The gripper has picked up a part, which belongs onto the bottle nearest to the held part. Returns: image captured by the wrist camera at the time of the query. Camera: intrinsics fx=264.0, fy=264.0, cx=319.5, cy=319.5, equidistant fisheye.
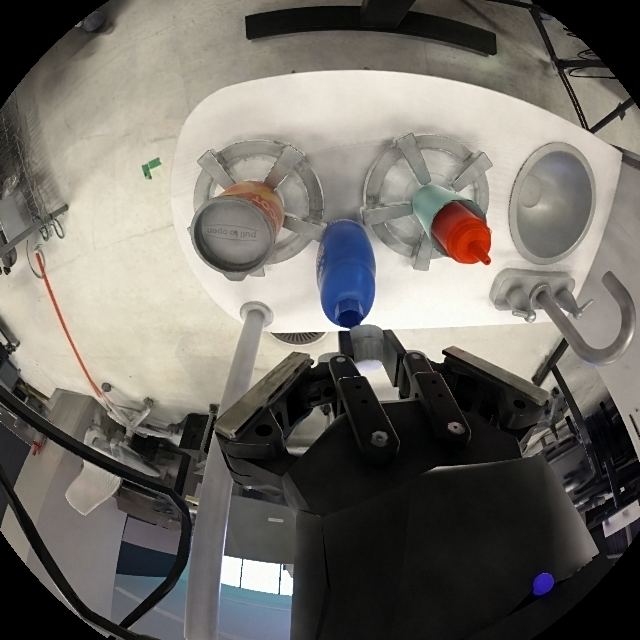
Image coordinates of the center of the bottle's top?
[349, 318]

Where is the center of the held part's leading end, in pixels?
[364, 333]

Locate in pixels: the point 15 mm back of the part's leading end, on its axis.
[366, 354]

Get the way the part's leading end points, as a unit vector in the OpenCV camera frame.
[-0.01, -0.83, 0.56]

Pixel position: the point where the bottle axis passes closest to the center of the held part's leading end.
[350, 332]

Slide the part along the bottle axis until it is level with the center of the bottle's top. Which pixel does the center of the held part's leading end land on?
[362, 320]

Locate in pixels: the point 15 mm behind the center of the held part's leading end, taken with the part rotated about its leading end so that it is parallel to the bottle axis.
[366, 350]

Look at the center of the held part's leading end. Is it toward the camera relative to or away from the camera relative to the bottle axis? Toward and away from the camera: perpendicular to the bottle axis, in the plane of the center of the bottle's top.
Away

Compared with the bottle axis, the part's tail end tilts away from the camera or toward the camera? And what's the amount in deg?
14.6° away

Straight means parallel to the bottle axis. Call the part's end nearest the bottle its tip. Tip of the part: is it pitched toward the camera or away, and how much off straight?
Toward, 14.6°

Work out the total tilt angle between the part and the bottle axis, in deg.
14.6
